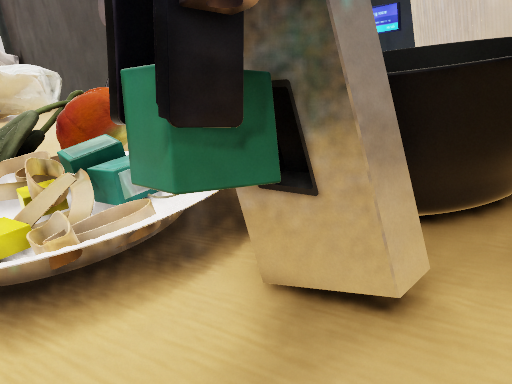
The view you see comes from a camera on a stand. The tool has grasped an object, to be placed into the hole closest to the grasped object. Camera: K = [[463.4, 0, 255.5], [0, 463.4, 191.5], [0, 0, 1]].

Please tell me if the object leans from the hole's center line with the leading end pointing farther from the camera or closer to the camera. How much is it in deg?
closer, 1°
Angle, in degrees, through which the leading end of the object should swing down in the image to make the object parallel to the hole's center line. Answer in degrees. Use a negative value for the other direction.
-14
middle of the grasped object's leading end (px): (251, 126)
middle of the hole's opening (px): (272, 137)
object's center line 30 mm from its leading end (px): (162, 124)
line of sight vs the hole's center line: 44°
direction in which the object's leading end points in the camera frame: [0.74, -0.08, 0.67]
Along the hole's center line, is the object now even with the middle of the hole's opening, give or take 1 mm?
no
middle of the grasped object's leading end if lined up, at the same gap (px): (249, 146)
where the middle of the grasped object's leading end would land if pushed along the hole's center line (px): (274, 119)
